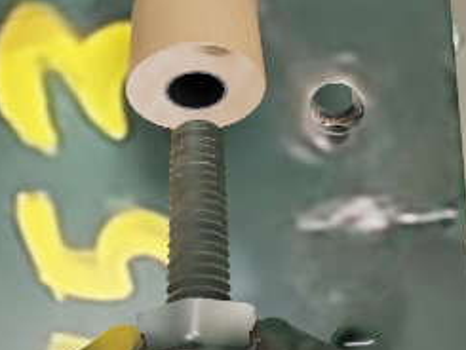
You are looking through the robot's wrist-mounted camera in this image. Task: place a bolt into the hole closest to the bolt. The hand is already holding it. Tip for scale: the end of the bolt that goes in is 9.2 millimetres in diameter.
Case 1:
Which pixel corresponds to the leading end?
(197, 132)

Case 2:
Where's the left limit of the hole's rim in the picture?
(167, 91)

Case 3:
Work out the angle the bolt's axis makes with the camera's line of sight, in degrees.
57

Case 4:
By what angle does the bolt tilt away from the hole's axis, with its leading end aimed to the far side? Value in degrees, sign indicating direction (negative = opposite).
-1

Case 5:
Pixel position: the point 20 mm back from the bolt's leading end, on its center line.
(198, 247)

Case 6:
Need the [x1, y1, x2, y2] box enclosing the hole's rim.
[167, 72, 224, 108]

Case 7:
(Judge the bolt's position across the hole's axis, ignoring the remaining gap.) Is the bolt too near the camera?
Yes

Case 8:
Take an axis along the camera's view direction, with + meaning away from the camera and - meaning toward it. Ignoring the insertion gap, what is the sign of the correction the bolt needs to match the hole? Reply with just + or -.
+

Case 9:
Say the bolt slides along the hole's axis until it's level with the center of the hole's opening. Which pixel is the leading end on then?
(196, 80)

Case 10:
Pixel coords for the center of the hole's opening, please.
(196, 91)
